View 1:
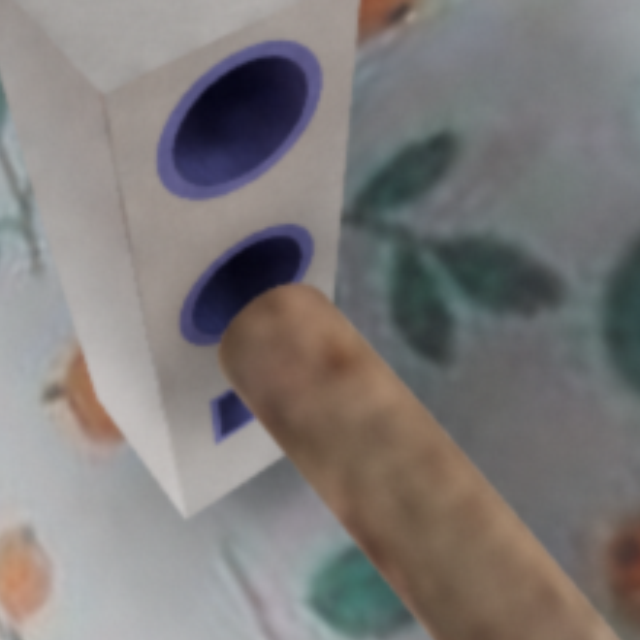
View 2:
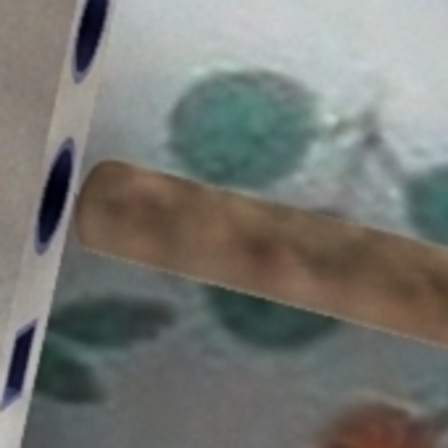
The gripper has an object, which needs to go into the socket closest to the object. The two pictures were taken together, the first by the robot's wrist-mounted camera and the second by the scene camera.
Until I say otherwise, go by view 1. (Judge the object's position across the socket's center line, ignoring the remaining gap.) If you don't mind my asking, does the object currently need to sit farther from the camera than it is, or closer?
farther

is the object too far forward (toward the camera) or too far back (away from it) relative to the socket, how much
too far forward, 1.7 mm

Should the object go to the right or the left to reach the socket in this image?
The right

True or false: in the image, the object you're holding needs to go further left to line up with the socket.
False

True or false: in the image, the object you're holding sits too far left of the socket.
True
